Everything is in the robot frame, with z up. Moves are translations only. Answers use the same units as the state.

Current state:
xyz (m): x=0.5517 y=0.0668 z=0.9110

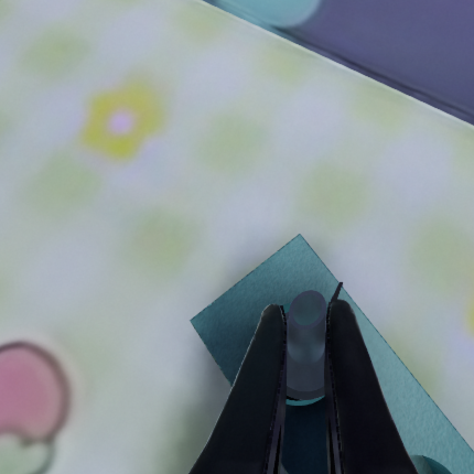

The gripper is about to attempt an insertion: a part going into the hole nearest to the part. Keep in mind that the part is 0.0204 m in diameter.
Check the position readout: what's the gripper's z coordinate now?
0.9110 m
